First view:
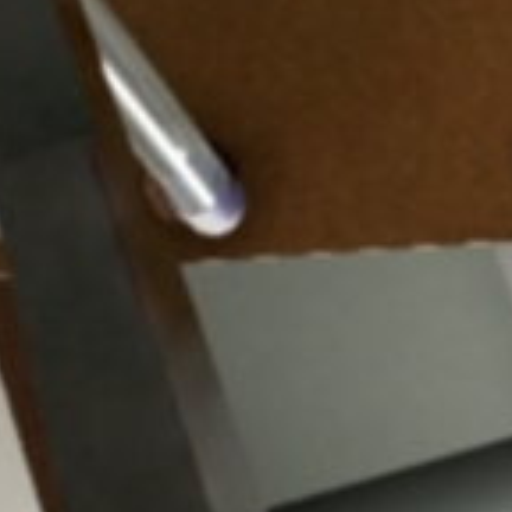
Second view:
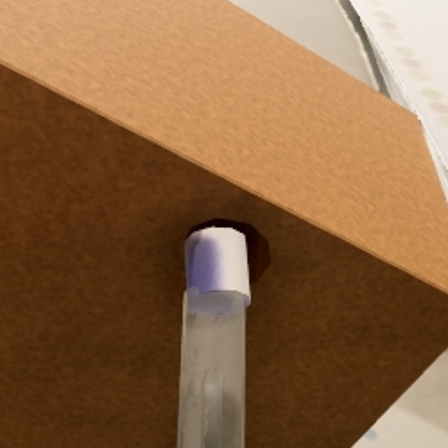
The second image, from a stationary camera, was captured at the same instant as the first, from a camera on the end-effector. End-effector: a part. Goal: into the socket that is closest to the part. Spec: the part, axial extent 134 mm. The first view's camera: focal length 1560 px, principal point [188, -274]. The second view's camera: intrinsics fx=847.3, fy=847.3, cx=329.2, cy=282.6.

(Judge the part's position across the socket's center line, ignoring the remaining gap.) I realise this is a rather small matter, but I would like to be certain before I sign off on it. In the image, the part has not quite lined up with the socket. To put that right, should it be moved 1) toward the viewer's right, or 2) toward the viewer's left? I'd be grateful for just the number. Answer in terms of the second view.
1
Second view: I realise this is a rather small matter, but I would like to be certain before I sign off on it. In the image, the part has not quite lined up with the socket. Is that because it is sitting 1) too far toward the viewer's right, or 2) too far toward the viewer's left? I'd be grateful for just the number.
2
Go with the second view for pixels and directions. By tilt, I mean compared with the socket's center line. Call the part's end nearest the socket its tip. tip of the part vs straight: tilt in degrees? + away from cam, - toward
-24°
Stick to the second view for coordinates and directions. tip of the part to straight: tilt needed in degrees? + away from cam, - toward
+24°
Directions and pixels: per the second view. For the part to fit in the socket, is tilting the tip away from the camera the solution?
Yes
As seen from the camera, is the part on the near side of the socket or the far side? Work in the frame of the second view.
near
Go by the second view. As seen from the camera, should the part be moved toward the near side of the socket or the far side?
far
